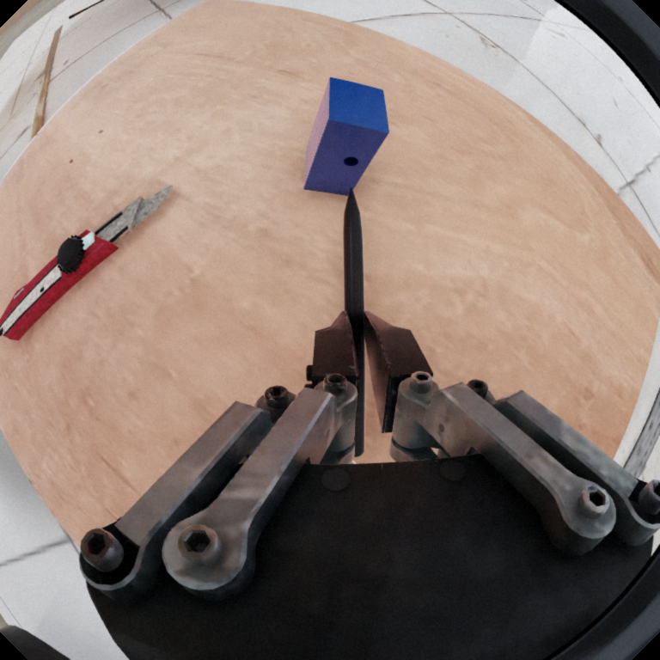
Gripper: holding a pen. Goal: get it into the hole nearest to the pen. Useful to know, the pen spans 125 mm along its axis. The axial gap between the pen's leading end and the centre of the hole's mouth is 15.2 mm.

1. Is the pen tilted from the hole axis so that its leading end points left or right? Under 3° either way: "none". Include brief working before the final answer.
Leading end at (351, 187)
50 mm back along its center line: (353, 289)
If it were straight, that would be at (352, 286)
The difference has a component of 1.6 px right
At about 2.31 px/mm, that's 1.6 / 2.31 = 0.7 mm
Its back end leans asin(0.7 / 50) = 1° that way, so its leading end points left
So: none
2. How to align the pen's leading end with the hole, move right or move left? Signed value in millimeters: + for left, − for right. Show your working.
Leading end at (351, 187), hole at (350, 161)
Gap along the axis ≈ 15.2 mm
Pushed straight in, it lands at (350, 163)
Its miss has a component of 0.4 px left
Scale that way ≈ 2.01 px/mm
Offset = 0.4 / 2.01 = 0.2 mm
So: -0.2
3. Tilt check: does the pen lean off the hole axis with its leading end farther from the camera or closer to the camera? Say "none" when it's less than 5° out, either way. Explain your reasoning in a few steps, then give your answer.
Leading end at (351, 187)
50 mm back along its center line: (353, 289)
If it were straight, that would be at (352, 286)
The difference has a component of 3.8 px farther from the camera
At about 0.64 px/mm, that's 3.8 / 0.64 = 5.9 mm
Its back end leans asin(5.9 / 50) = 7° that way, so its leading end points closer to the camera
So: closer
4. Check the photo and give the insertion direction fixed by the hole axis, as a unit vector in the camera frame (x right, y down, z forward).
[0.01, -0.99, 0.14]
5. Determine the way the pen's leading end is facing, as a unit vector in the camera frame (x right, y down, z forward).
[-0.01, -1.00, 0.03]
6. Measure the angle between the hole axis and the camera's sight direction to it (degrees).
50°
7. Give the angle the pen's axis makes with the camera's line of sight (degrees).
62°
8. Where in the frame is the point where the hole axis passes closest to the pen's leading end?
(351, 185)
